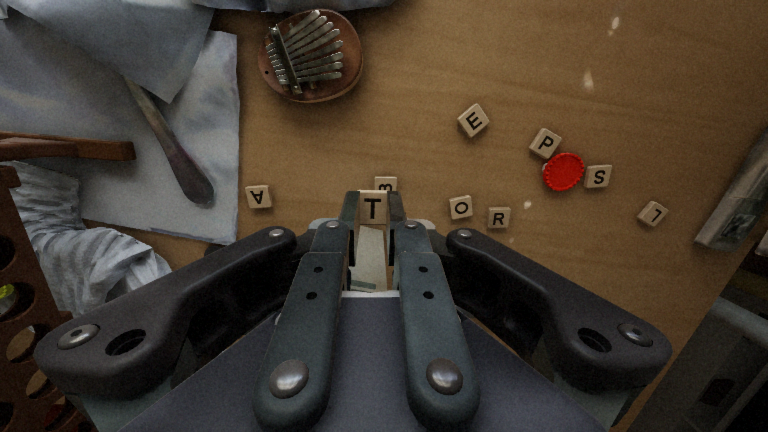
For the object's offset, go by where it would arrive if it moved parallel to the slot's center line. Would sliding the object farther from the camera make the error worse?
Yes
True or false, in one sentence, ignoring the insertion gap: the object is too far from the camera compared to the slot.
True, it is too far from the camera.
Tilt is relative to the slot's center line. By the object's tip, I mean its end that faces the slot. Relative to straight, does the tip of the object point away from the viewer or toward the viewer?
toward
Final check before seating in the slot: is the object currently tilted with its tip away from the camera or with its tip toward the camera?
It is tilted with its tip 3° toward the camera.
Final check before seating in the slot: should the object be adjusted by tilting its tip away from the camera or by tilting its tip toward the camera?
It should be adjusted by tilting its tip 3° away from the camera.
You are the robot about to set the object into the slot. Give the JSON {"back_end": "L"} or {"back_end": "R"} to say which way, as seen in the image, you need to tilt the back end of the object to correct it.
{"back_end": "R"}
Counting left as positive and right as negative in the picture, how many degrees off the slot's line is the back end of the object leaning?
12°
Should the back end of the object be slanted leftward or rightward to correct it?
It should be slanted rightward.
